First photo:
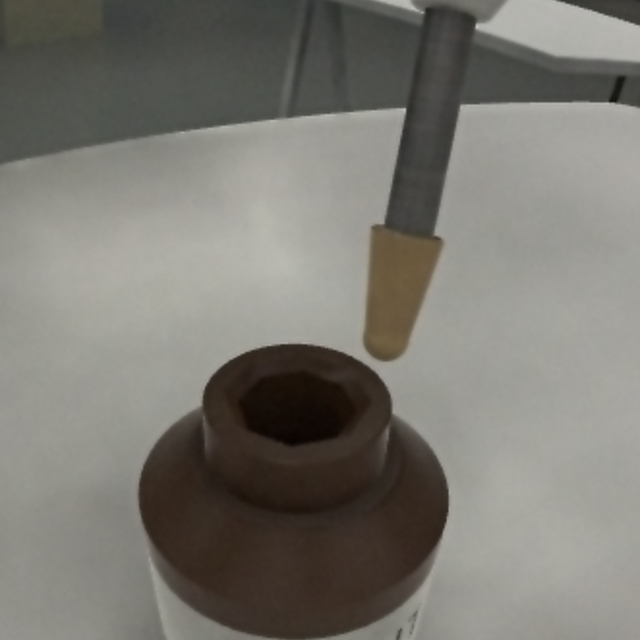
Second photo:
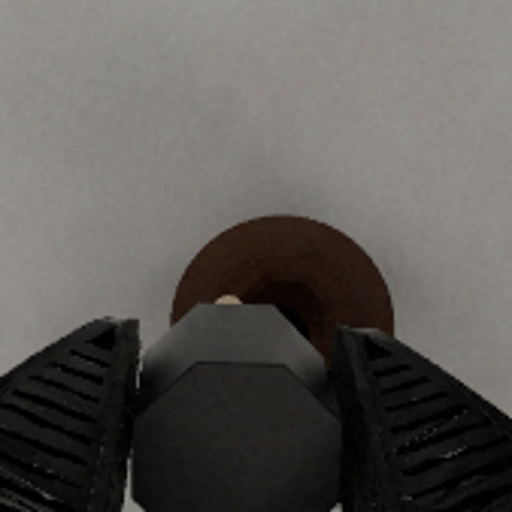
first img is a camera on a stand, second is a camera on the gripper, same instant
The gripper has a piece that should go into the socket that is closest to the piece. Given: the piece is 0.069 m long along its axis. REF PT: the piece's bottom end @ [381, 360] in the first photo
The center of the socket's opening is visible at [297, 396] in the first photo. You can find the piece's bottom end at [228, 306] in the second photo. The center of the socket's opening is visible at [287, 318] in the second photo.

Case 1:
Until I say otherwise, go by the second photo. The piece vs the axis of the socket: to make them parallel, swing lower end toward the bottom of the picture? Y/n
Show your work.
Lower end at [228, 306]
50 mm back along its center line: [233, 405]
If it were straight, that would be at [229, 268]
The difference has a component of 135.7 px toward the bottom of the picture
At about 8.35 px/mm, that's 135.7 / 8.35 = 16.3 mm
Its rear end leans asin(16.3 / 50) = 19° that way, so its lower end points toward the top of the picture
Answer: yes
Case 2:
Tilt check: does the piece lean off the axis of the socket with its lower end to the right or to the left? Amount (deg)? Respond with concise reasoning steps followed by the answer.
Lower end at [228, 306]
50 mm back along its center line: [233, 405]
If it were straight, that would be at [229, 268]
The difference has a component of 4.6 px to the right
At about 8.44 px/mm, that's 4.6 / 8.44 = 0.5 mm
Its rear end leans asin(0.5 / 50) = 1° that way, so its lower end points to the left
Answer: 1° left
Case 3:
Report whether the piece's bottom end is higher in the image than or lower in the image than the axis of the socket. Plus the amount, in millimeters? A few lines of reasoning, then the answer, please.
Lower end at [228, 306], socket at [287, 318]
Gap along the axis ≈ 9.3 mm
Pushed straight in, it lands at [228, 312]
Its miss has a component of 6.4 px toward the top of the picture
Scale that way ≈ 5.95 px/mm
Offset = 6.4 / 5.95 = 1.1 mm
Answer: 1.1 mm higher
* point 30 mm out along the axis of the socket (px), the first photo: [307, 145]
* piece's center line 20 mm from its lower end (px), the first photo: [421, 166]
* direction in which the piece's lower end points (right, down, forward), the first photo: [-0.17, 0.91, 0.37]
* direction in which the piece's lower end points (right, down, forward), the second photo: [-0.04, -0.14, 0.99]
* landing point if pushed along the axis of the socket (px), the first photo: [372, 428]
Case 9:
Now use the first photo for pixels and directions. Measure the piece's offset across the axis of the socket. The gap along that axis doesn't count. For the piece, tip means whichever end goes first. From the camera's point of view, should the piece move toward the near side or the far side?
Toward the far side.
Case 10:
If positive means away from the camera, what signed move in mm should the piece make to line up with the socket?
+4.5 mm
